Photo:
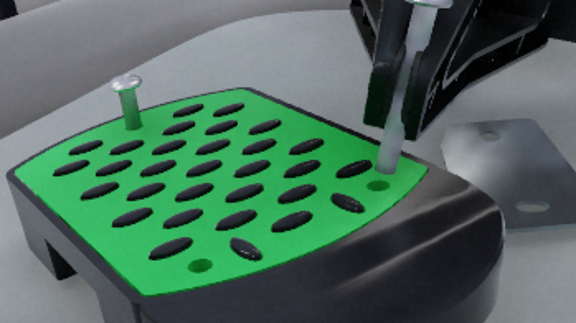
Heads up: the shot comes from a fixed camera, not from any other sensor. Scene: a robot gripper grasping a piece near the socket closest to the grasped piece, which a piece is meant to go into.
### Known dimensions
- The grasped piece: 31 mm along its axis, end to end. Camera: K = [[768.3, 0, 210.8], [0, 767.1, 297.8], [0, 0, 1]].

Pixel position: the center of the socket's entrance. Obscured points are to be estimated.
[378, 185]
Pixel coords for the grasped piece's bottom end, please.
[384, 170]
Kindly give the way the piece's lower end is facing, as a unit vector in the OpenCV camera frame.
[-0.11, 0.84, 0.53]
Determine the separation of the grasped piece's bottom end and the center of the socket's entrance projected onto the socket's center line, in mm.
3.6
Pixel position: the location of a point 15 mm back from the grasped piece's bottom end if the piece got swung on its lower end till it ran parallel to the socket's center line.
[384, 90]
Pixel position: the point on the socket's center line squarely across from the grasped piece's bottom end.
[377, 168]
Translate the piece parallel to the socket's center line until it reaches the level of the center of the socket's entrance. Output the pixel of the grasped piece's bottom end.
[385, 188]
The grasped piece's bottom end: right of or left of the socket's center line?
right
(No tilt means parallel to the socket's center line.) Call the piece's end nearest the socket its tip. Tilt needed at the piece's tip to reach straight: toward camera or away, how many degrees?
Away, 5°
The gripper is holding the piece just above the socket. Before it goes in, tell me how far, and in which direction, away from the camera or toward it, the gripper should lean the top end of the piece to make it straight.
5 degrees, toward the camera
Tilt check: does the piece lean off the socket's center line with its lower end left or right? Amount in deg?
14° left
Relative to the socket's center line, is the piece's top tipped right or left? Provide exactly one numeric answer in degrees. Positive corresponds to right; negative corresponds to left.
14
